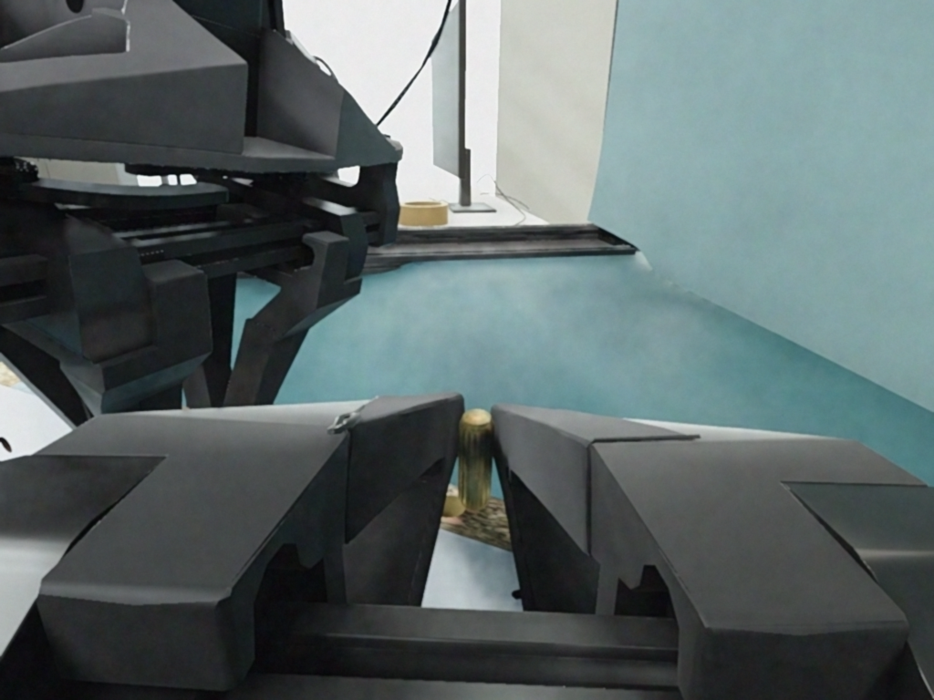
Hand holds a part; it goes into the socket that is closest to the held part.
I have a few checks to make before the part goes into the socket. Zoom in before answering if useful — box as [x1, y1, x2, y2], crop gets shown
[410, 390, 570, 550]
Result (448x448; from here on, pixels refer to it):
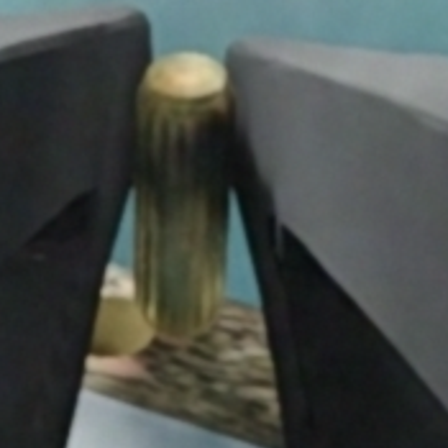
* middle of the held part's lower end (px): [178, 315]
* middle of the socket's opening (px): [107, 326]
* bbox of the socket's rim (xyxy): [59, 296, 154, 359]
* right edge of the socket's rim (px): [154, 327]
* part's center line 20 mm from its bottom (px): [184, 123]
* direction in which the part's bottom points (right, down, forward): [-0.02, 0.89, 0.46]
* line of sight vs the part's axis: 46°
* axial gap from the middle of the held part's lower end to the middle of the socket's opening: 0.0015 m
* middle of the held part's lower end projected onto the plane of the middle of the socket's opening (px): [177, 329]
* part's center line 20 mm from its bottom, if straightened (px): [181, 110]
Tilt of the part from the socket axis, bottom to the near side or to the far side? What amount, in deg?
far side, 5°
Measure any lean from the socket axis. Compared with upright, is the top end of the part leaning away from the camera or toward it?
toward
